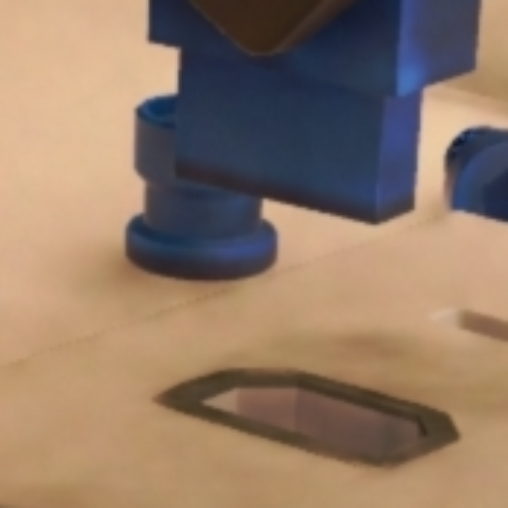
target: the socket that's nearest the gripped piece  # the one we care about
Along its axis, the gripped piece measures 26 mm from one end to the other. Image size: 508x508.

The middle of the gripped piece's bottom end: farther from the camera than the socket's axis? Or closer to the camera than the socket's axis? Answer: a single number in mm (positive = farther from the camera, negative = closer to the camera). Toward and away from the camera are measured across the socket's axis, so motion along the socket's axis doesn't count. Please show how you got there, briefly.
Bottom at [305, 189], socket at [319, 412]
Gap along the axis ≈ 18.6 mm
Pushed straight in, it lands at [294, 420]
Its miss has a component of 9.2 px closer to the camera
Scale that way ≈ 4.46 px/mm
Offset = 9.2 / 4.46 = 2.1 mm
Answer: -2.1
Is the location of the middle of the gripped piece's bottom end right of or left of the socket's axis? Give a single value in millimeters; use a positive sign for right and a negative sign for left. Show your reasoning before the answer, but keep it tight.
Bottom at [305, 189], socket at [319, 412]
Gap along the axis ≈ 18.6 mm
Pushed straight in, it lands at [294, 420]
Its miss has a component of 24.6 px left
Scale that way ≈ 13.07 px/mm
Offset = 24.6 / 13.07 = 1.9 mm
Answer: -1.9
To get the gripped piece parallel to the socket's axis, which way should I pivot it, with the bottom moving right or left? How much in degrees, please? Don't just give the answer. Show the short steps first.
Bottom at [305, 189]
10 mm back along its center line: [312, 59]
If it were straight, that would be at [310, 59]
The difference has a component of 1.8 px right
At about 13.7 px/mm, that's 1.8 / 13.7 = 0.1 mm
Its tail end leans asin(0.1 / 10) = 1° that way, so its bottom points left
Answer: right, 1°
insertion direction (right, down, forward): [-0.11, 0.93, 0.35]
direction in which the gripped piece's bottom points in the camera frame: [-0.12, 0.93, 0.34]
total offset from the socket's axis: 2.8 mm
